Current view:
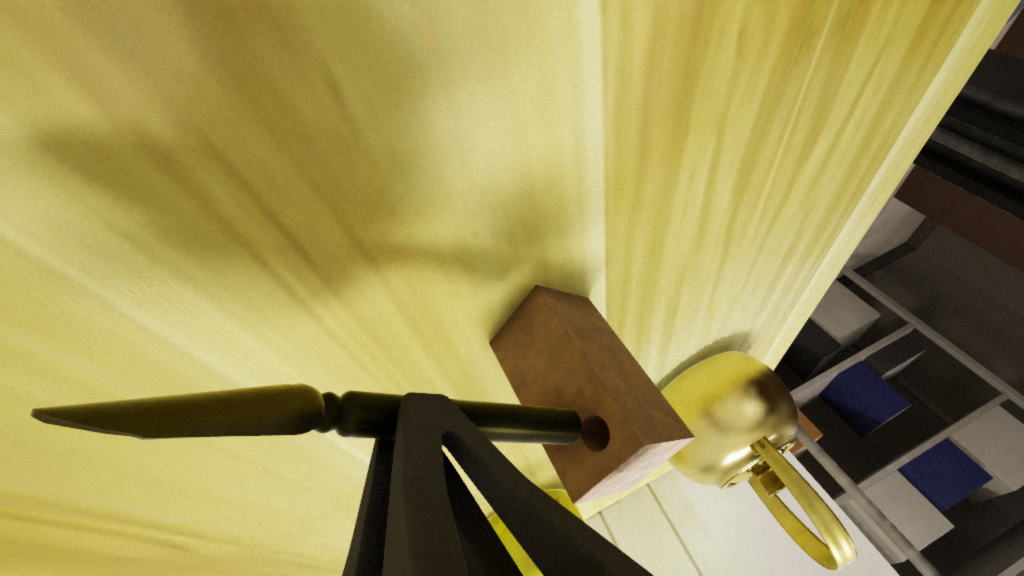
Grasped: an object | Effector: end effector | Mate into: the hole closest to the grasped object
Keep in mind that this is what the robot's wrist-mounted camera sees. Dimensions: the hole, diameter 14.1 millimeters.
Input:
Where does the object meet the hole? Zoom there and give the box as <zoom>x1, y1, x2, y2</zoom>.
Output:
<zoom>490, 320, 660, 490</zoom>
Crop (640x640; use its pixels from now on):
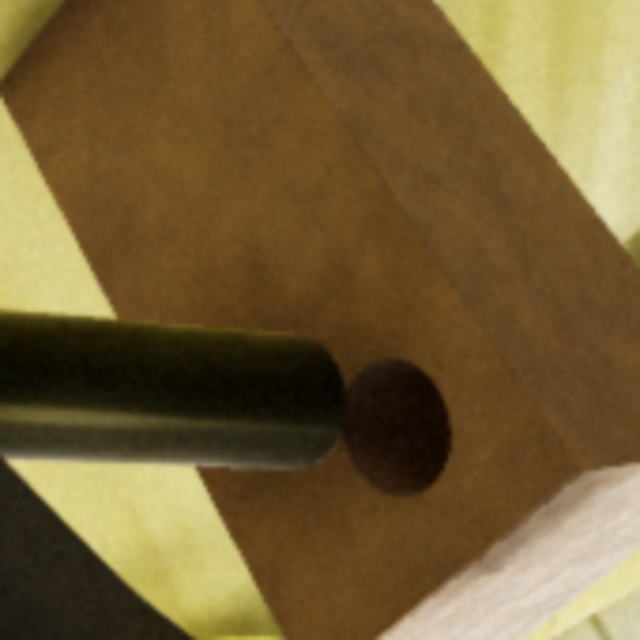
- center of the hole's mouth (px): (395, 426)
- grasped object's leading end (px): (298, 400)
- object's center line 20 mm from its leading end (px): (168, 396)
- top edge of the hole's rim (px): (385, 357)
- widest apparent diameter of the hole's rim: 141 px
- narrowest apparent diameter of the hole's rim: 108 px
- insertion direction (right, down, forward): [0.71, 0.16, 0.68]
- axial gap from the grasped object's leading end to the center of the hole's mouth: 11.3 mm
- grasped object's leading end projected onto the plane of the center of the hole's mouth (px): (362, 395)
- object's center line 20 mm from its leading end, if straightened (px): (169, 411)
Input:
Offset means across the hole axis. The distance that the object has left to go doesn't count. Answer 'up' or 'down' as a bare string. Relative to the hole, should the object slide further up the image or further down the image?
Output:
down
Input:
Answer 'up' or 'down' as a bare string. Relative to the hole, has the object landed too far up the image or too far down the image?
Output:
up
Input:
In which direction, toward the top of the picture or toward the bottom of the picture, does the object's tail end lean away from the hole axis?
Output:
up
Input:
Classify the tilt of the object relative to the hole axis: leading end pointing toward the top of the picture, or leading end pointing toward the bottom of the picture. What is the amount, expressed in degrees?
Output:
4 deg down
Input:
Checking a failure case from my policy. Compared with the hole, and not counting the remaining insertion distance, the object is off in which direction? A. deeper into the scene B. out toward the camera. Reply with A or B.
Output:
A
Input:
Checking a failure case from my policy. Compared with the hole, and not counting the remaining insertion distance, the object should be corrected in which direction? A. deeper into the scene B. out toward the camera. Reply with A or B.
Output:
B
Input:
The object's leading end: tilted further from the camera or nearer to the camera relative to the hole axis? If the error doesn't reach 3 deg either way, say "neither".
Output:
neither
